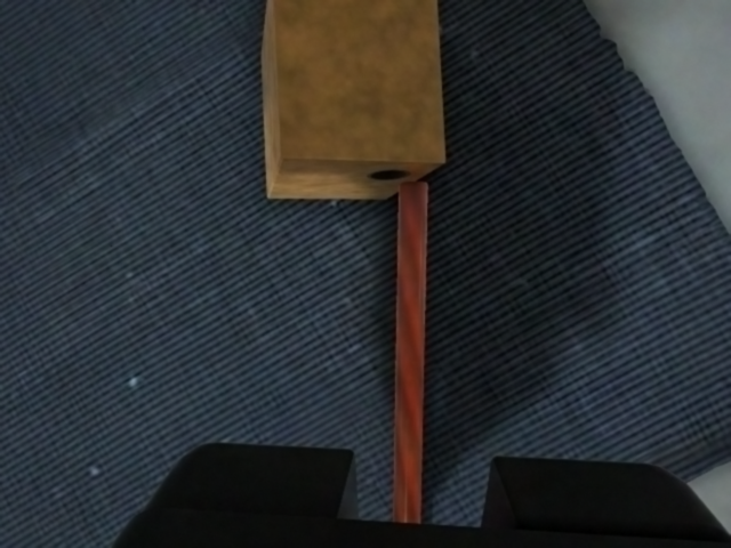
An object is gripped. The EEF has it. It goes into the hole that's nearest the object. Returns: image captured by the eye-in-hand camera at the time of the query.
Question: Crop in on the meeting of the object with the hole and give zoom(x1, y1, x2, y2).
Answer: zoom(340, 130, 490, 280)
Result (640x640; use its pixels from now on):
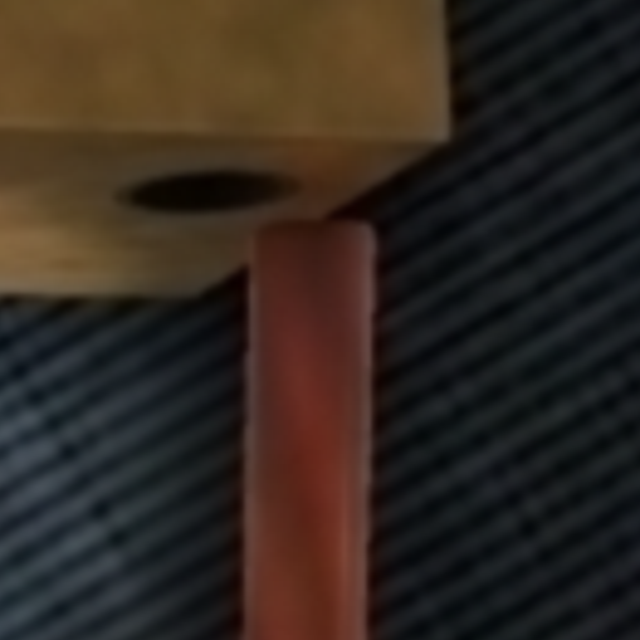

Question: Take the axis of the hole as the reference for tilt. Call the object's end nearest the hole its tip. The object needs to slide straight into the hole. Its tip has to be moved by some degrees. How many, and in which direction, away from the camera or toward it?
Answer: 5 degrees, away from the camera.

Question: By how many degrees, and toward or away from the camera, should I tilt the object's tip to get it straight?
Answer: 5 degrees, away from the camera.

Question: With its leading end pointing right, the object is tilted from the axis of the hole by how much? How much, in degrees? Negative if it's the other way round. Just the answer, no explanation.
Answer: 4

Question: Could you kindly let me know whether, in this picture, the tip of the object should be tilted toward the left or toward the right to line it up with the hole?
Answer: The tip should be tilted toward the left.

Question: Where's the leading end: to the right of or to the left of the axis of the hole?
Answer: right
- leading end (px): (312, 227)
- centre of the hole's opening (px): (207, 192)
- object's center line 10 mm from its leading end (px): (309, 376)
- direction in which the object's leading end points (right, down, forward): [0.01, -1.00, -0.06]
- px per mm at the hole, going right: 14.8
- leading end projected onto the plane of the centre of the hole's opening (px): (310, 187)
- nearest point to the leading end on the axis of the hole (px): (209, 232)
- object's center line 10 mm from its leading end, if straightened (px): (319, 375)
